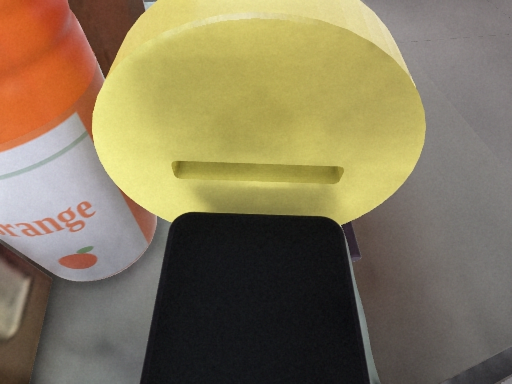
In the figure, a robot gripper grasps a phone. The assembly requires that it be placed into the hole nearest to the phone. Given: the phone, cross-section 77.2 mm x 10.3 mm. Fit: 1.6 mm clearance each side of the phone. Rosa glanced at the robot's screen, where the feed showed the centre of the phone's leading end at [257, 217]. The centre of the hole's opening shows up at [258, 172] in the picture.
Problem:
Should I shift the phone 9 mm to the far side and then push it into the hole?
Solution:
Not yet. That move goes the wrong way. Move the phone 9 mm to the near side. Then slide it straight in.
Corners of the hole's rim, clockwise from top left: [169, 160], [346, 166], [338, 184], [175, 178]
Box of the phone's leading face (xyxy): [184, 209, 330, 224]
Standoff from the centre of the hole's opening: 19 mm
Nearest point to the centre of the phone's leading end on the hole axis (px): [257, 207]
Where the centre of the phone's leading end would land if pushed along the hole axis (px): [257, 183]
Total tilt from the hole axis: 0 degrees
